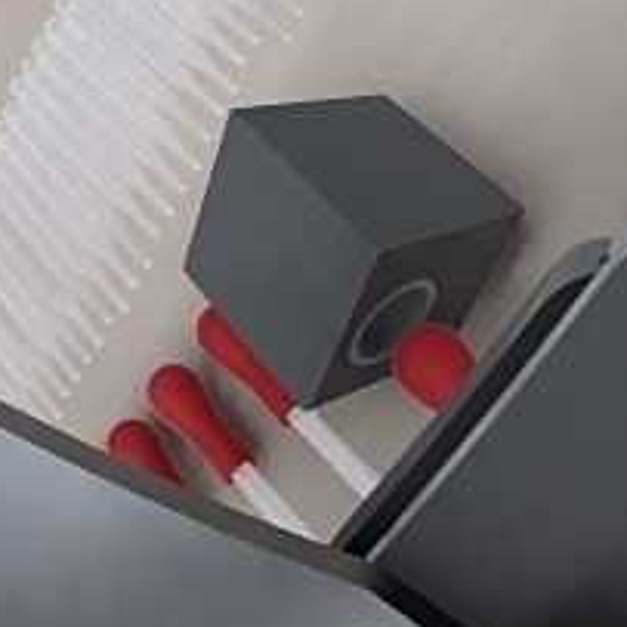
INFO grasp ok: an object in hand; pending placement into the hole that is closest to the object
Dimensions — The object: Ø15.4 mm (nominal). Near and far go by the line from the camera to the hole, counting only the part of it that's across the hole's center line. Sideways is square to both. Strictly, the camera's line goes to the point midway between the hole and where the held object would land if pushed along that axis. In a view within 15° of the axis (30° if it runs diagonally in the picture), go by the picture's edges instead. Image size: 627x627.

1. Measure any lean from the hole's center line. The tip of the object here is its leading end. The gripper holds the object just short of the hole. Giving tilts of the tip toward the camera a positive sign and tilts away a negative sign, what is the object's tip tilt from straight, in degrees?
-6°

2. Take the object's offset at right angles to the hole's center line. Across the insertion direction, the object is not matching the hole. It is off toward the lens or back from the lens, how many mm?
Back from the lens, 7.3 mm.

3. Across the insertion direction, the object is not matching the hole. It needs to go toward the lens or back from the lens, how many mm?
Toward the lens, 7.3 mm.

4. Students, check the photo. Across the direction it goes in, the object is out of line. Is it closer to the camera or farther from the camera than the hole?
Farther
